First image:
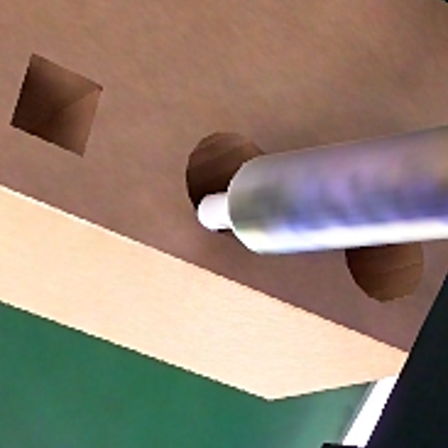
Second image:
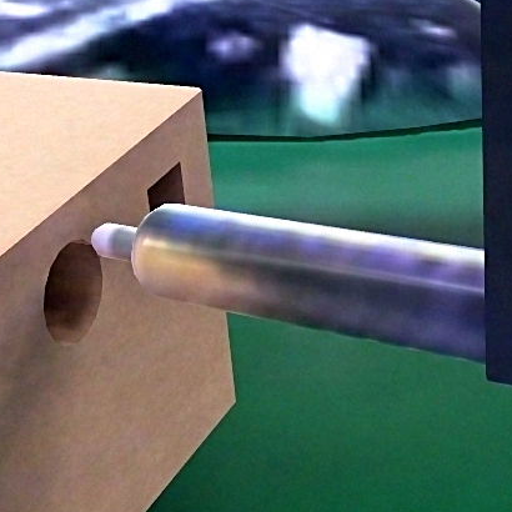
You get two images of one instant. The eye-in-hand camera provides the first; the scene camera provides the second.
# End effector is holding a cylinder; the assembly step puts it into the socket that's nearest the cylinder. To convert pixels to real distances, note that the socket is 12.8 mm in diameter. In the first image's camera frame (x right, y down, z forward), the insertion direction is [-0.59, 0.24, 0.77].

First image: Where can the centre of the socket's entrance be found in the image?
(232, 184)
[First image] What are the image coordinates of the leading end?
(206, 213)
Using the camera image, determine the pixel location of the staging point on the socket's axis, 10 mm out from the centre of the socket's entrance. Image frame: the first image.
(280, 164)
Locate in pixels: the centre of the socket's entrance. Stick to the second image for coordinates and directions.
(74, 292)
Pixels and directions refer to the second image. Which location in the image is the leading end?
(98, 238)
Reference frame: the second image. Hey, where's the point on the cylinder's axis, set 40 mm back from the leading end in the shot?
(397, 291)
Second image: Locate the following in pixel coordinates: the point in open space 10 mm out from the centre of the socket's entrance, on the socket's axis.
(146, 305)
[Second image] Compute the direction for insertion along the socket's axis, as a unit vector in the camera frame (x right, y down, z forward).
[-0.86, -0.17, 0.48]
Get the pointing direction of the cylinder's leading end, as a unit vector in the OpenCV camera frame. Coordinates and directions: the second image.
[-0.76, -0.19, 0.62]
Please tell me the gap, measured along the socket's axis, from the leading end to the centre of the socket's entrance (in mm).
2.2 mm
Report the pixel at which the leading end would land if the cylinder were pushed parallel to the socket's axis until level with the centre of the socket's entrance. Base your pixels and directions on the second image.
(83, 236)
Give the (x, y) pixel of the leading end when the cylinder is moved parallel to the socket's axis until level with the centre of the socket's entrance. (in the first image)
(196, 217)
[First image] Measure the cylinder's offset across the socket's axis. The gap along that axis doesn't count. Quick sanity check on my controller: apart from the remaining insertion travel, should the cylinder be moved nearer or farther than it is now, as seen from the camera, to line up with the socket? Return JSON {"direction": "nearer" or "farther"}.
{"direction": "farther"}
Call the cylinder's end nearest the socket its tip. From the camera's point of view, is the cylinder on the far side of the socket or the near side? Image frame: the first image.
The near side
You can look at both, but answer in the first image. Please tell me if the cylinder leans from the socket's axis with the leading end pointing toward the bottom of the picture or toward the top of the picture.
Up
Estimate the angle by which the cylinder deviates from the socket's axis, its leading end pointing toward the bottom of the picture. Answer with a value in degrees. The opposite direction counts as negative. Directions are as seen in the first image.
-9.1
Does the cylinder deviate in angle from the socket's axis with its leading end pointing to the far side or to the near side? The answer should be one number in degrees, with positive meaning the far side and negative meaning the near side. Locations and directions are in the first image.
-4.3
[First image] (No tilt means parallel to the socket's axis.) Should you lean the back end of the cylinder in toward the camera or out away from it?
toward
